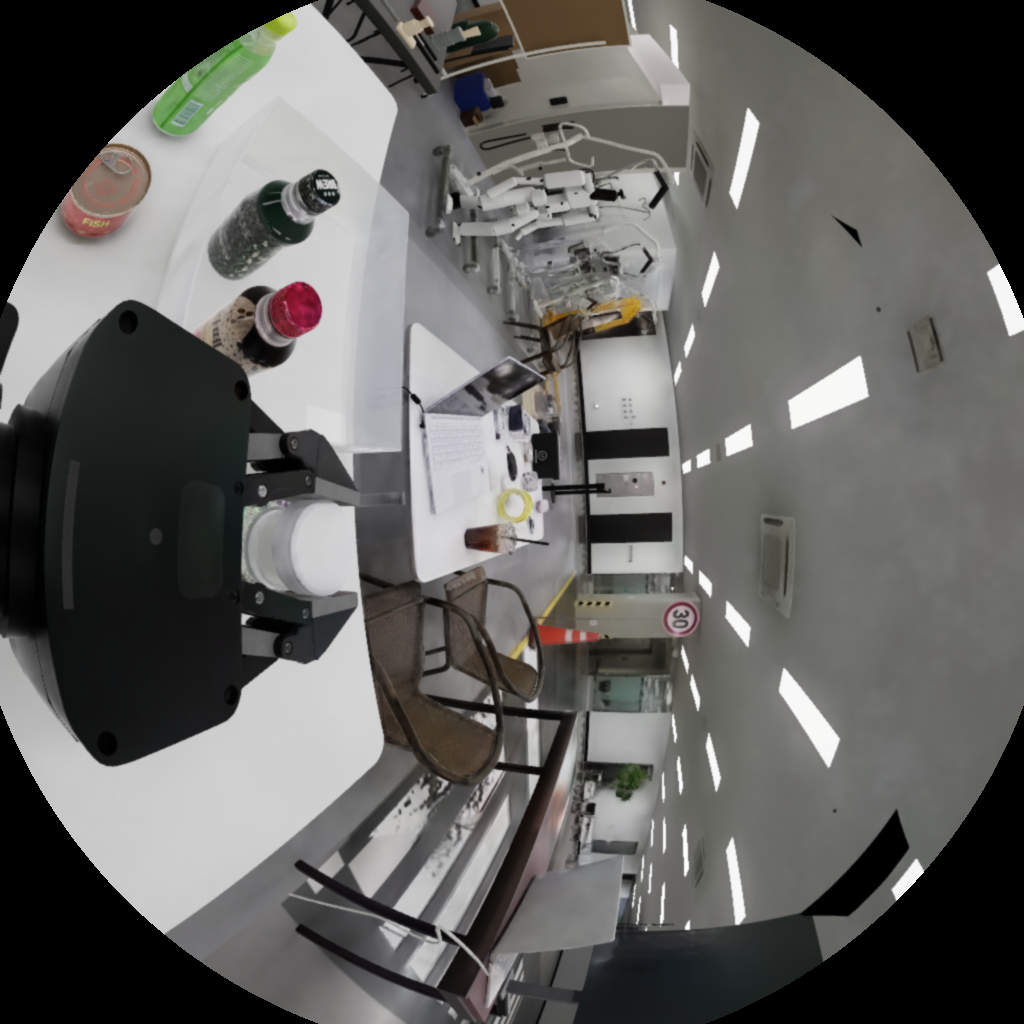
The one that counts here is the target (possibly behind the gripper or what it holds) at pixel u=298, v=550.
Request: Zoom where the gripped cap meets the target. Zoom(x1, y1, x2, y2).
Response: zoom(220, 470, 380, 630)
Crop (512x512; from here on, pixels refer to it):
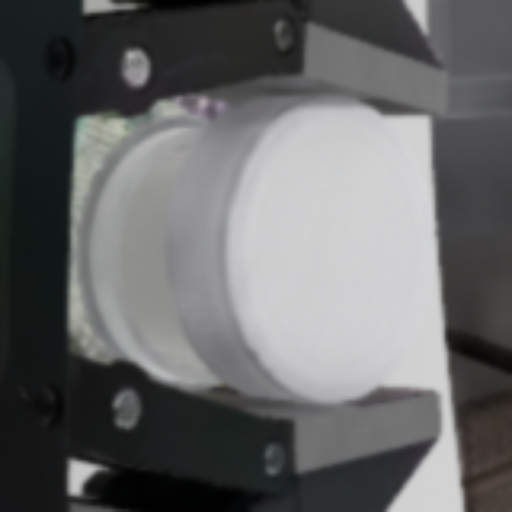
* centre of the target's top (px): (252, 258)
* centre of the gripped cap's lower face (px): (279, 247)
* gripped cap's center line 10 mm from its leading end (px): (331, 249)
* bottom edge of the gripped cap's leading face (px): (278, 399)
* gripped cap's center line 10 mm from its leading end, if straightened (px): (331, 249)
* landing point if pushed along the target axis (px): (196, 244)
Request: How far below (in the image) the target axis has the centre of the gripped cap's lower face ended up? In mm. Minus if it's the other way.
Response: -2
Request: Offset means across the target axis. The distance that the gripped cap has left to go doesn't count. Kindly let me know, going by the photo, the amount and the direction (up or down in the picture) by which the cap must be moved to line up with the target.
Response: Down, 2 mm
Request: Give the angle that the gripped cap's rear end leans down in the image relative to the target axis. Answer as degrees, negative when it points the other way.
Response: 0
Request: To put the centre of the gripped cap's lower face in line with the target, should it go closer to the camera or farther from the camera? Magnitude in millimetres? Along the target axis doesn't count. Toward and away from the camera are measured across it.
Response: farther, 11 mm
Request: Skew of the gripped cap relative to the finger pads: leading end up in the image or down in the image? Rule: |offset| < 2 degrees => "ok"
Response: ok
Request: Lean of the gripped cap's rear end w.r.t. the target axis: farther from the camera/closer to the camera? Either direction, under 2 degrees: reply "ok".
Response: ok
